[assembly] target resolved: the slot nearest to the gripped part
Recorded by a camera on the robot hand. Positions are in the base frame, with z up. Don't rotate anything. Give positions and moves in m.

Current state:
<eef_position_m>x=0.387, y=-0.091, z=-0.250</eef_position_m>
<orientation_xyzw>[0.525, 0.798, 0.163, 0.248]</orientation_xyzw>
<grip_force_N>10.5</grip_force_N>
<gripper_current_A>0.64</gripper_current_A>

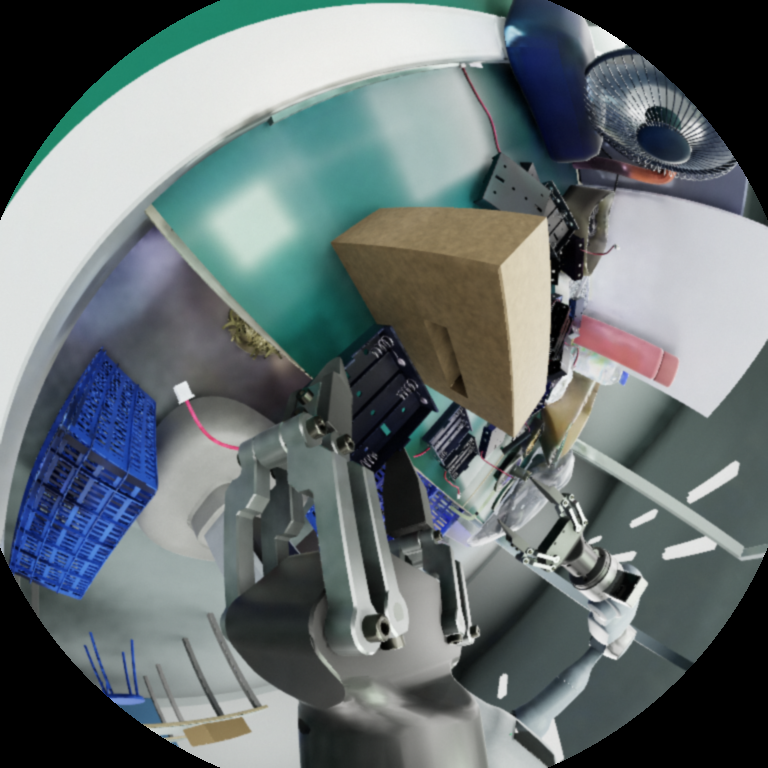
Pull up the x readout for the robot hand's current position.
0.387

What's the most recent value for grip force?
10.5 N

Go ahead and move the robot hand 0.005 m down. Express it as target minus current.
x=0.000, y=0.000, z=-0.005
